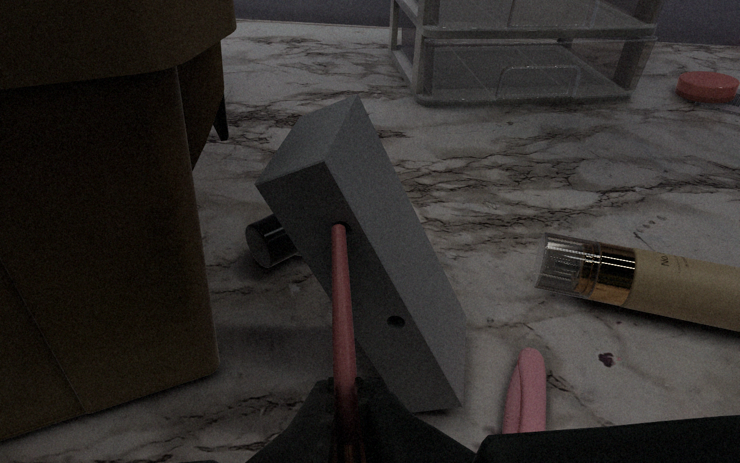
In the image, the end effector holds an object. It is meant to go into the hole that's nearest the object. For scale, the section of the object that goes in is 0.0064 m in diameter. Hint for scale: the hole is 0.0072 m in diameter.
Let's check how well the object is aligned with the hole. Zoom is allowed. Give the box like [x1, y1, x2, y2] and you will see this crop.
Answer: [250, 170, 400, 320]
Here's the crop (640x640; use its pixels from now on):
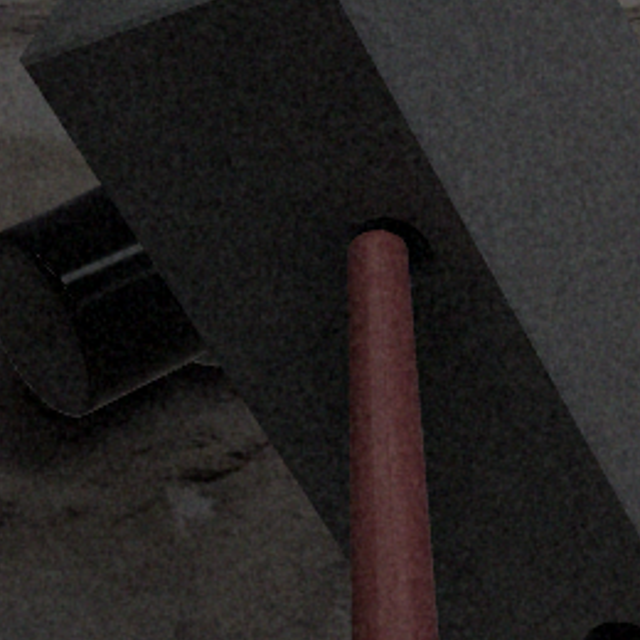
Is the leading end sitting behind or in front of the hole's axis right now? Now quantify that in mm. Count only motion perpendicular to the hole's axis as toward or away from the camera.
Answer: in front, 3.1 mm
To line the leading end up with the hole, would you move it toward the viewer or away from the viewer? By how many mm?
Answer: away, 3.1 mm
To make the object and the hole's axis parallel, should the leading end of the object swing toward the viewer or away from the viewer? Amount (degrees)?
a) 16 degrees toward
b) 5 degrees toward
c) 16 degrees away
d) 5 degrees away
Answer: c
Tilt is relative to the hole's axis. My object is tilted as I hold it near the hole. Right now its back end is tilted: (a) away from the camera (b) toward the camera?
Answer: a
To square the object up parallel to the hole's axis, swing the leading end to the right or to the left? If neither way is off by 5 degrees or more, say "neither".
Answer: right
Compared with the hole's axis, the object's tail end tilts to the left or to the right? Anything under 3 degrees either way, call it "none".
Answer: right
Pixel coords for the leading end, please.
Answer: [377, 241]
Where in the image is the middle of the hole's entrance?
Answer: [390, 254]
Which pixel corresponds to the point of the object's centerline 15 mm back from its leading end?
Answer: [384, 410]
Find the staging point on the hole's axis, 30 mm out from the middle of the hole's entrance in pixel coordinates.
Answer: [295, 508]
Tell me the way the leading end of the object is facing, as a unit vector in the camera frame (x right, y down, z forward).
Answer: [-0.07, -0.85, 0.53]
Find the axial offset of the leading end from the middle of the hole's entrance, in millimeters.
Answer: 3.0 mm
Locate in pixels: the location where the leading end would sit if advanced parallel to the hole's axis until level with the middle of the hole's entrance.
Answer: [385, 219]
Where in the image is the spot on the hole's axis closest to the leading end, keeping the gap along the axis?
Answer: [381, 276]
